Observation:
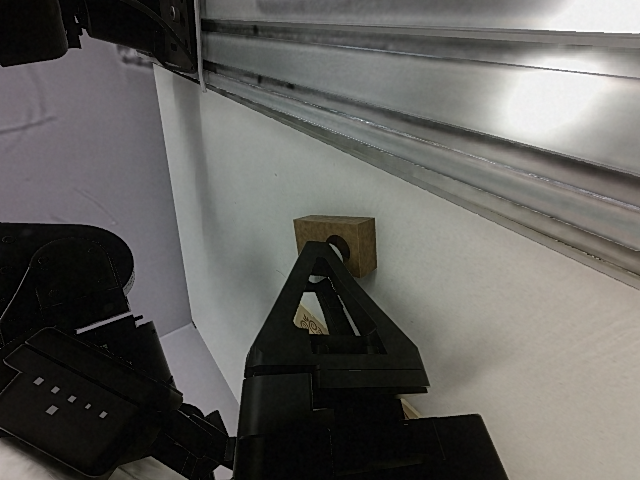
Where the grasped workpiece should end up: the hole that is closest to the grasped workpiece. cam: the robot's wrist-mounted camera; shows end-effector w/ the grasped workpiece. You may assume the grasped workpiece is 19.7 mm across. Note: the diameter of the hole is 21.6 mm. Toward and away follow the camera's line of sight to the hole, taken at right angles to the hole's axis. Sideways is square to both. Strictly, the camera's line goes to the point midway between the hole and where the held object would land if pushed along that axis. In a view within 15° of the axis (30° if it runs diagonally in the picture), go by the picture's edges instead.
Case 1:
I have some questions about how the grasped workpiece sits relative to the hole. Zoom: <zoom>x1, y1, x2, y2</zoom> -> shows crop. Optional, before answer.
<zoom>300, 210, 400, 310</zoom>
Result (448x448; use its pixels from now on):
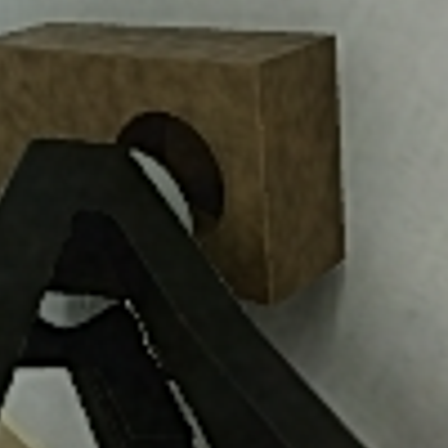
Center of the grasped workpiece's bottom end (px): (146, 210)
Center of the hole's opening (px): (166, 179)
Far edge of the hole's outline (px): (123, 201)
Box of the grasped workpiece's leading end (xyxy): [102, 149, 193, 269]
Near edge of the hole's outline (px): (214, 156)
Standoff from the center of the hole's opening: 2.4 mm
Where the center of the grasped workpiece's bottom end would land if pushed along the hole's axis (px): (156, 205)
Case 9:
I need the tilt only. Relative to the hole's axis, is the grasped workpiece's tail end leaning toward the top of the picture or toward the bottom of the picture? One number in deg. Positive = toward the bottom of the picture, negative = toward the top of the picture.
2
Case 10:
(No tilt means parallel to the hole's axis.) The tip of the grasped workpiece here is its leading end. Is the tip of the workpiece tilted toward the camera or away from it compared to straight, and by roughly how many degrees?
Toward the camera, 7°
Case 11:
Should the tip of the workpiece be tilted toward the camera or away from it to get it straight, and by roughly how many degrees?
Away from the camera, 7°
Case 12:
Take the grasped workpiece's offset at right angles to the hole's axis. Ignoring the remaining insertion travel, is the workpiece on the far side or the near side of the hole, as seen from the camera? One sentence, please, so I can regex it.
It is on the far side.
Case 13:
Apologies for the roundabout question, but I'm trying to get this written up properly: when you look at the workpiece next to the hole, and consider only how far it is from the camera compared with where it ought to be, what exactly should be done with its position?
Move it closer to the camera
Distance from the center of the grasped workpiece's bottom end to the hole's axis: 5.2 mm
